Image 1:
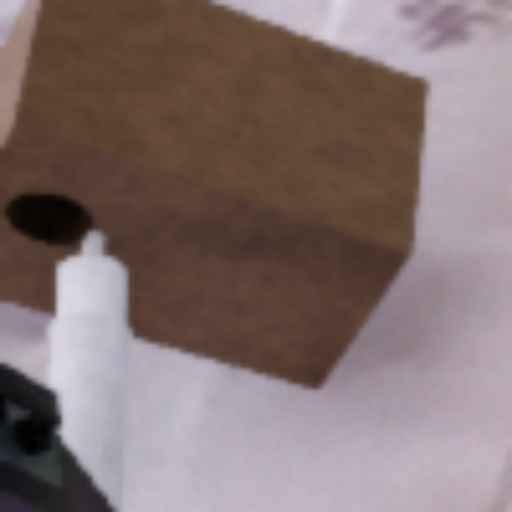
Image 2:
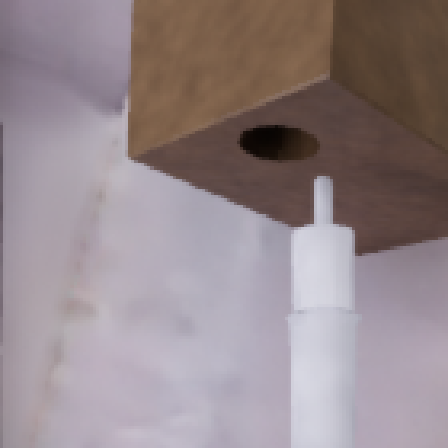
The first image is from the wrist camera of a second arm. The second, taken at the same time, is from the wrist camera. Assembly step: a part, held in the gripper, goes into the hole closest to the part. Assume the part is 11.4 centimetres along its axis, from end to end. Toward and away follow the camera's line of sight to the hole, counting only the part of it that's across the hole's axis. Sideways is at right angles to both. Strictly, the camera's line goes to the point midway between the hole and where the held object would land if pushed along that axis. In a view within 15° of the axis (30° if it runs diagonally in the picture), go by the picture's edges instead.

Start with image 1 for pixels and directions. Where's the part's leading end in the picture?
(94, 233)
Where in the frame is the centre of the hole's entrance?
(50, 218)
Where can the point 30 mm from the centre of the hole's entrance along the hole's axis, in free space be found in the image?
(21, 357)
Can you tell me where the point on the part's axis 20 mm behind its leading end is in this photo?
(90, 328)
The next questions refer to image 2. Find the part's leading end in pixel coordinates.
(322, 175)
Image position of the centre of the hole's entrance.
(279, 144)
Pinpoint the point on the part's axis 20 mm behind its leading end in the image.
(323, 309)
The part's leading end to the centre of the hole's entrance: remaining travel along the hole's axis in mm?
4 mm
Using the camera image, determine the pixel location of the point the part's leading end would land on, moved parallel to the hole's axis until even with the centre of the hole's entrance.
(323, 151)
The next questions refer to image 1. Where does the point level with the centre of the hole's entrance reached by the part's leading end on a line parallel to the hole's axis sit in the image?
(97, 216)
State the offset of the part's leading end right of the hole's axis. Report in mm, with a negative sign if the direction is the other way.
6
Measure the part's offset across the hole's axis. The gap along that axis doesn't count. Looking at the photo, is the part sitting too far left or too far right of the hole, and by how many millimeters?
Too far right, 6 mm
